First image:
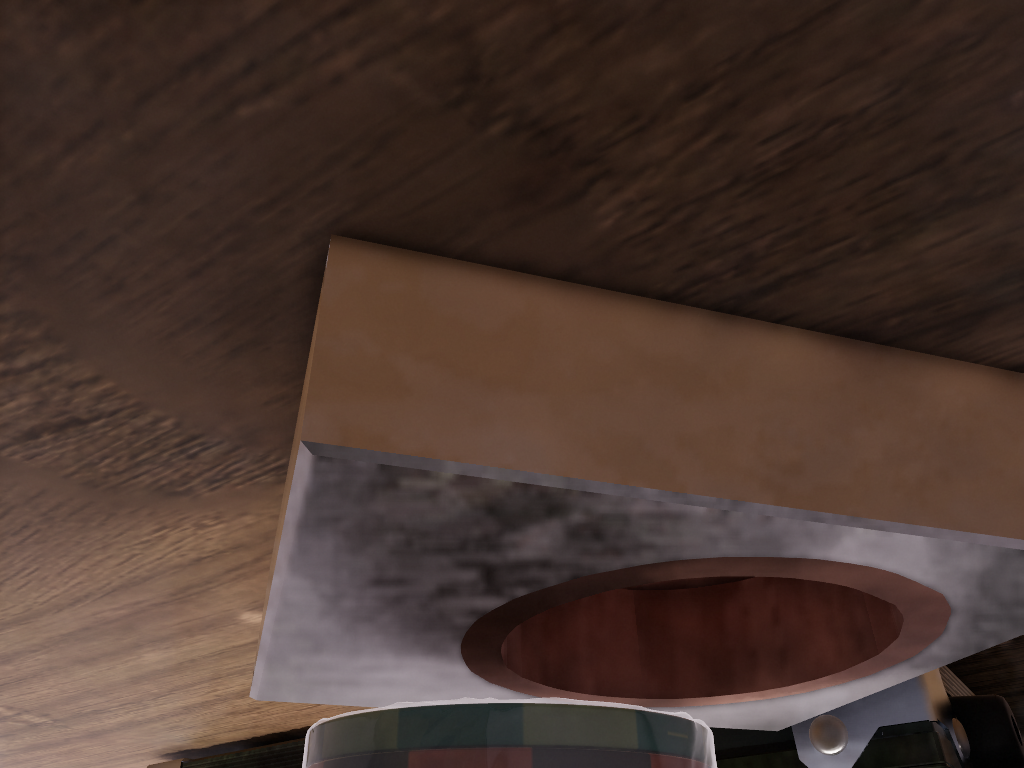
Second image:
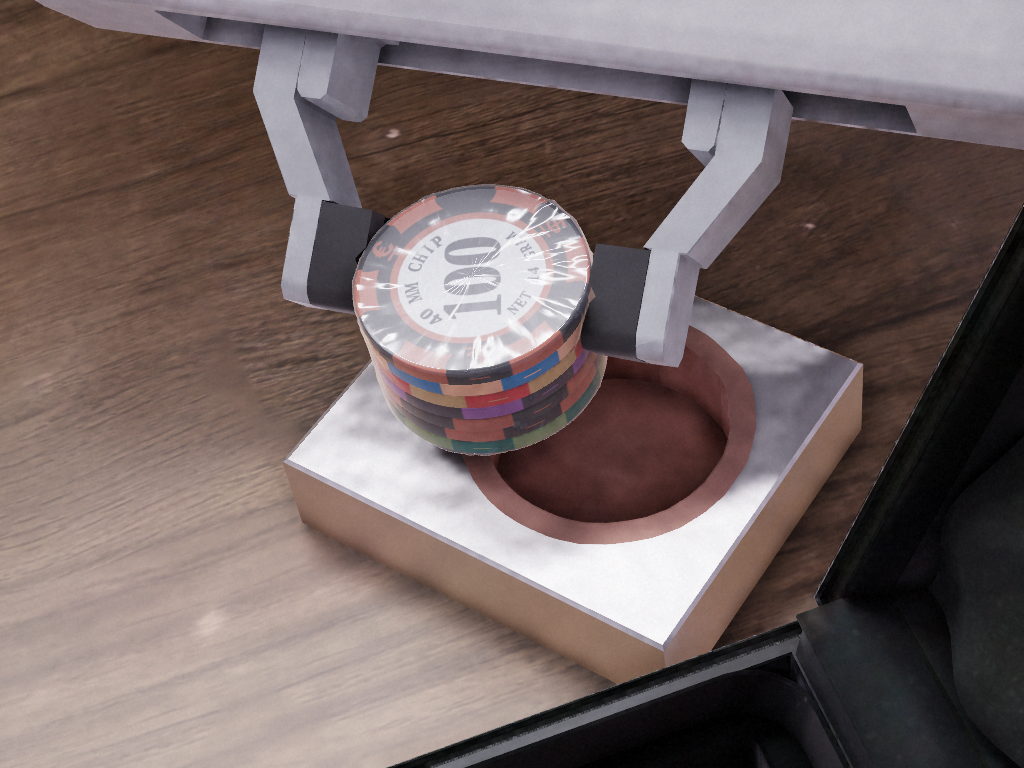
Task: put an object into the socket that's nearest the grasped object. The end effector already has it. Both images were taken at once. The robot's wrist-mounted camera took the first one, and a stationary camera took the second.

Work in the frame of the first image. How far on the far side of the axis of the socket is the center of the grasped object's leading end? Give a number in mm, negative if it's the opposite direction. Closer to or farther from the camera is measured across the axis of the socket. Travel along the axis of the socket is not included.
-5.0

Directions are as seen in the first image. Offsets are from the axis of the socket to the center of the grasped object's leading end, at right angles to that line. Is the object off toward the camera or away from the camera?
toward the camera

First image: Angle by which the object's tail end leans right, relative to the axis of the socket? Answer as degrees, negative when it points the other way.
-1

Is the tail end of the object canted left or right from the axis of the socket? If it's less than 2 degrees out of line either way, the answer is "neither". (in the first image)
neither

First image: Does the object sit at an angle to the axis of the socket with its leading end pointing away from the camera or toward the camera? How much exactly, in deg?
Toward, 4 degrees

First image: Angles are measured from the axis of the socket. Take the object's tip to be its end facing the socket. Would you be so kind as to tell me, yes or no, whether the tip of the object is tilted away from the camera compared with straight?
No

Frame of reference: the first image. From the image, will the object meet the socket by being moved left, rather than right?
No
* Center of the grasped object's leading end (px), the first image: (509, 729)
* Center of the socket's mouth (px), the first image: (696, 649)
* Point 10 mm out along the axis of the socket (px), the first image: (709, 744)
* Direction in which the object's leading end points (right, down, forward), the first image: [0.00, -0.86, 0.51]
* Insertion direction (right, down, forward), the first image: [-0.01, -0.82, 0.57]
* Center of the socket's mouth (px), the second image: (607, 421)
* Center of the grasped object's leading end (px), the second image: (493, 361)
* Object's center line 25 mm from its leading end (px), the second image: (471, 274)
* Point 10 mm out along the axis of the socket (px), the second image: (603, 386)
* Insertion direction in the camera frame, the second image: [0.11, 0.63, 0.77]
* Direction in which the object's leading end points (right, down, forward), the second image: [0.14, 0.58, 0.80]
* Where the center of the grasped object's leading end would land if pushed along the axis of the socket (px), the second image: (499, 392)
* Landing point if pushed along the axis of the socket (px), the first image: (508, 644)
